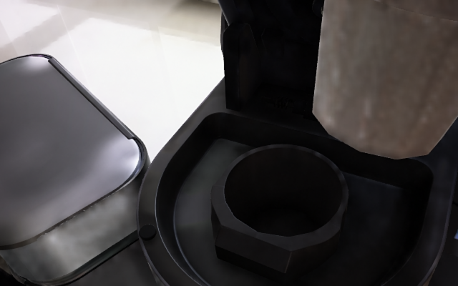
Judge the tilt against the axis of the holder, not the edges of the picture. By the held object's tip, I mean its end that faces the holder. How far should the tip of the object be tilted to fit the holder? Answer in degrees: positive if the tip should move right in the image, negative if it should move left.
+10°
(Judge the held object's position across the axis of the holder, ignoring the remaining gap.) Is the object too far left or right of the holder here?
right
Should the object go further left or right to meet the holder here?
left
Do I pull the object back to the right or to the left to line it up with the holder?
left
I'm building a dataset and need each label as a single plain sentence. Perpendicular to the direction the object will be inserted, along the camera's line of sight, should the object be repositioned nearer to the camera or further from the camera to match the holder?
It should be repositioned further from the camera.
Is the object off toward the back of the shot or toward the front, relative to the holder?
Toward the front
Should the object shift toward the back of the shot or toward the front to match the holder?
Toward the back
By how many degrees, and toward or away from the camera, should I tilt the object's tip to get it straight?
6 degrees, away from the camera.
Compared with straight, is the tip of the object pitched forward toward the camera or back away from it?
The tip is pitched forward toward the camera.
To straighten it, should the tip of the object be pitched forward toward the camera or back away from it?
The tip should be pitched back away from the camera.
